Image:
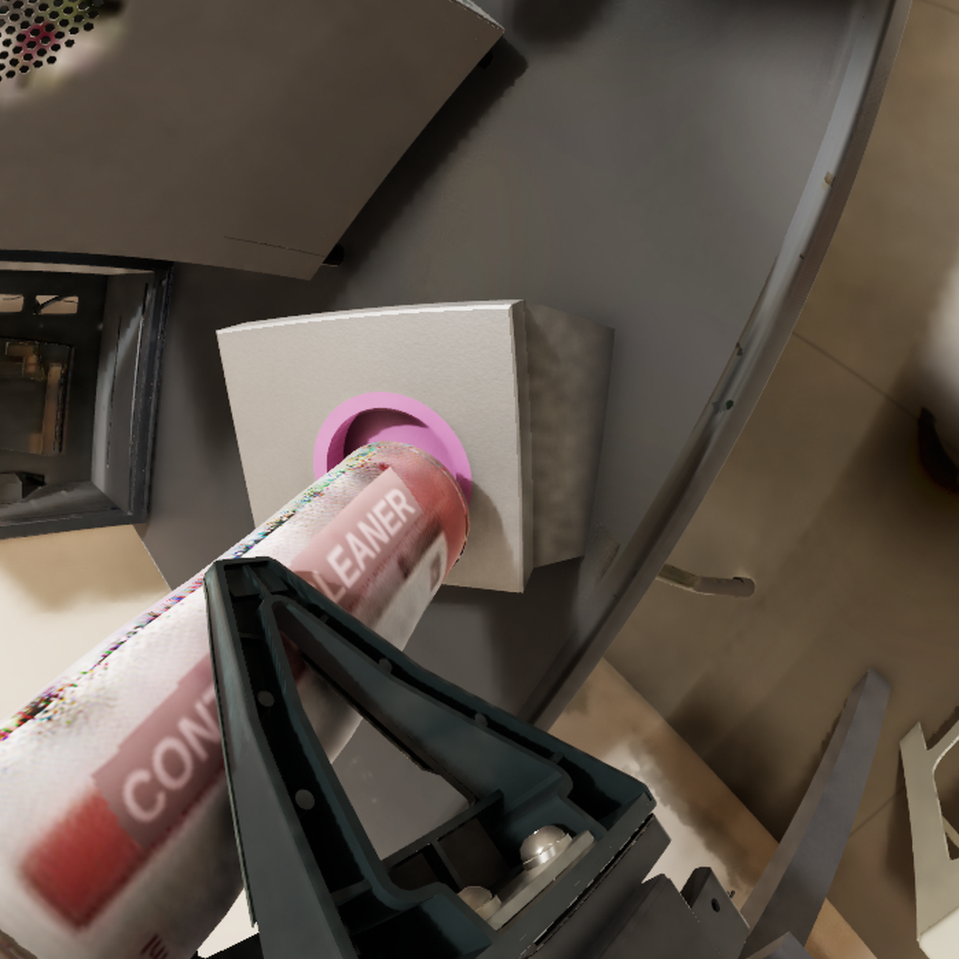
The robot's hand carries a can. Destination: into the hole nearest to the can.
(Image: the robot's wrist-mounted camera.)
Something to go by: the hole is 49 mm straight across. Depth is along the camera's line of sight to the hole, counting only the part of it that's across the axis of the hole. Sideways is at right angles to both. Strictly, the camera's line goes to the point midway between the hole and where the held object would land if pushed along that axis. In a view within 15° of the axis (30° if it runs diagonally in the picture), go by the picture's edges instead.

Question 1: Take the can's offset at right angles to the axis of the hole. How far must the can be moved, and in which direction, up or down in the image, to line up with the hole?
10.6 mm up
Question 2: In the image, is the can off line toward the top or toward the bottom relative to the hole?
Toward the bottom
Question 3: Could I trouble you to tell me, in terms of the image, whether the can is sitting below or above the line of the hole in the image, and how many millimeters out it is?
Below, 10.6 mm
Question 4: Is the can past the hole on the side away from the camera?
No
